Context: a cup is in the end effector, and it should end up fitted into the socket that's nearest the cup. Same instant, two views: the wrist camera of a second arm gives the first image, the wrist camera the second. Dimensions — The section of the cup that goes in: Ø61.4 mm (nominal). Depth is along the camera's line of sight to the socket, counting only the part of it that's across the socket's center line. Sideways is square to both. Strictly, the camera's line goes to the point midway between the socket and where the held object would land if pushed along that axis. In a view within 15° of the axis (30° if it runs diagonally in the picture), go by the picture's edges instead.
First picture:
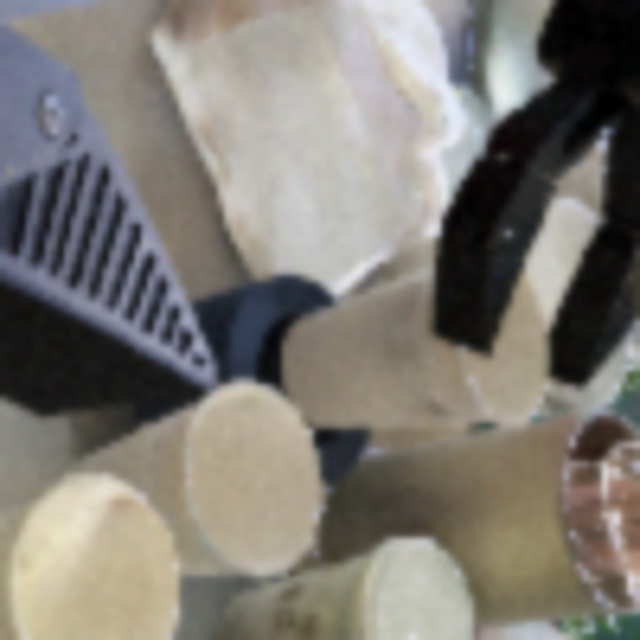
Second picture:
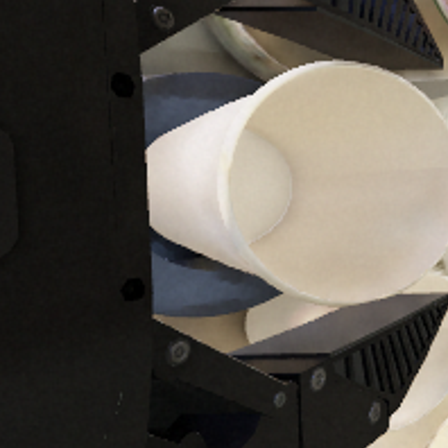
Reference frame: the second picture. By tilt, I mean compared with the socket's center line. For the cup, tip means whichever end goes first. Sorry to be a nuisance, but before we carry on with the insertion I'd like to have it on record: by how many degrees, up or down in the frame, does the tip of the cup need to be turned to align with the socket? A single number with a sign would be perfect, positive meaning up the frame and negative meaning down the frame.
+4°
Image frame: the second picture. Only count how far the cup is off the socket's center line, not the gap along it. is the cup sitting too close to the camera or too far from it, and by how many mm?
too close to the camera, 5.0 mm
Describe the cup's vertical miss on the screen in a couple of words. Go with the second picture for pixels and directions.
Too far up
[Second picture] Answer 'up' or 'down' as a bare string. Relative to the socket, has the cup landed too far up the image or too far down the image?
up
